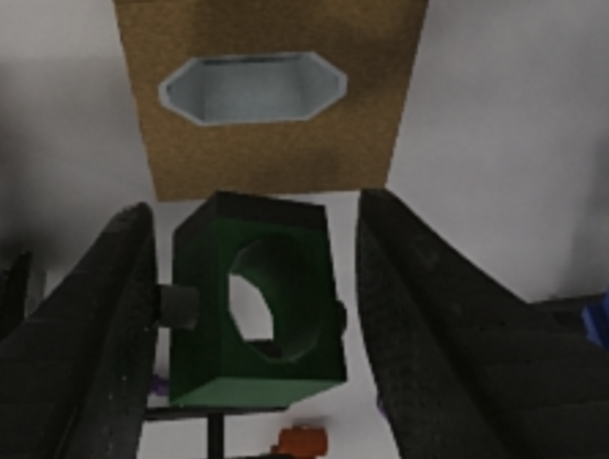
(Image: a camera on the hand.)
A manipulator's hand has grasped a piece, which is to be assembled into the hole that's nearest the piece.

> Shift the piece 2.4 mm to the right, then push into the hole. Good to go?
No. Tilt the piece's back end 5° toward the viewer, pivoting on its leading end. Then make that move, and guide it straight in.

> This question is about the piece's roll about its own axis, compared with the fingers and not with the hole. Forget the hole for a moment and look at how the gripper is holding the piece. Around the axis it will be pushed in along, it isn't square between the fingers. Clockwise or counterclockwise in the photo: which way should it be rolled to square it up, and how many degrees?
counterclockwise, 27 degrees

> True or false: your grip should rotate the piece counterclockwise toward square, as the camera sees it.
True

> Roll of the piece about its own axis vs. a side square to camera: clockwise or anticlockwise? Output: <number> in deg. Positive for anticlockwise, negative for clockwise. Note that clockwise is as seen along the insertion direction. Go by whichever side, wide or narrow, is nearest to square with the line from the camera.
-28

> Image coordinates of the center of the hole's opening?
(253, 90)

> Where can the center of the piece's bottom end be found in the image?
(248, 217)

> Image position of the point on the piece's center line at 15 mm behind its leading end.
(252, 306)

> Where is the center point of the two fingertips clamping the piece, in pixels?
(256, 244)

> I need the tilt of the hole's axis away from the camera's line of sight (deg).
54

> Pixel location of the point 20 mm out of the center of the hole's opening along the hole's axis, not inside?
(258, 174)

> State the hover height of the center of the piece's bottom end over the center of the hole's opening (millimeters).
28.3

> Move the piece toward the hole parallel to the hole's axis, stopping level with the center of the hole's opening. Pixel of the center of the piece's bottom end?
(242, 91)
